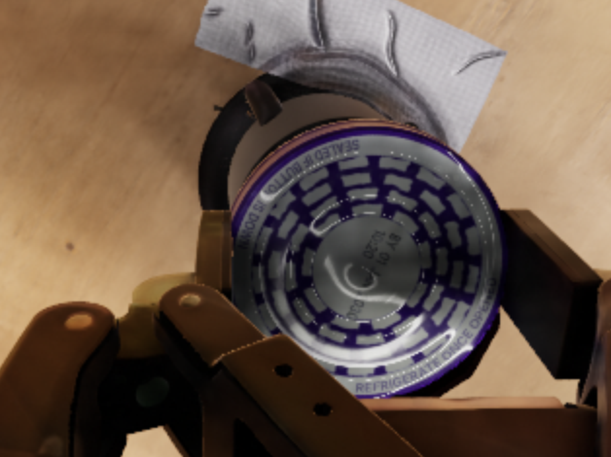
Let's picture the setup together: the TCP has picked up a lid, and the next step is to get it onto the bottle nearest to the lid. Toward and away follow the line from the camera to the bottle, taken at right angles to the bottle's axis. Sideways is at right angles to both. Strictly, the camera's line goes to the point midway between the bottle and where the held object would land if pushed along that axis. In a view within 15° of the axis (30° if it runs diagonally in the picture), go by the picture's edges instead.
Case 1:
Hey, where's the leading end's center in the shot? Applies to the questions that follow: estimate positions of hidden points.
[359, 258]
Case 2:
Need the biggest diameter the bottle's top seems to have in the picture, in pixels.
234
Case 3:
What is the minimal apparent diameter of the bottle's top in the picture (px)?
206
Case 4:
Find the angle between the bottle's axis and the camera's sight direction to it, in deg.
29
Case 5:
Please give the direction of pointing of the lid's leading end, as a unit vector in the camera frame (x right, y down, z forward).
[-0.02, -0.20, 0.98]
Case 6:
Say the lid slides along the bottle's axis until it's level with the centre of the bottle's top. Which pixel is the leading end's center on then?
[353, 246]
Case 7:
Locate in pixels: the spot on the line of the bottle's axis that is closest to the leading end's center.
[393, 329]
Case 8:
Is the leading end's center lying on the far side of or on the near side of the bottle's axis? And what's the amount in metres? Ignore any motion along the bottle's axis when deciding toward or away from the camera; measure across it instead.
0.0209 m to the near side
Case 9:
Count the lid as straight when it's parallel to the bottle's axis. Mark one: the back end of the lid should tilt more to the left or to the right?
left
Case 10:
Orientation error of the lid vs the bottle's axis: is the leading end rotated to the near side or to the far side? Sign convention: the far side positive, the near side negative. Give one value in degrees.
4
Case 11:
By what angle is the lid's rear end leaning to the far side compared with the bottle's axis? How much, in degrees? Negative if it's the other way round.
-4
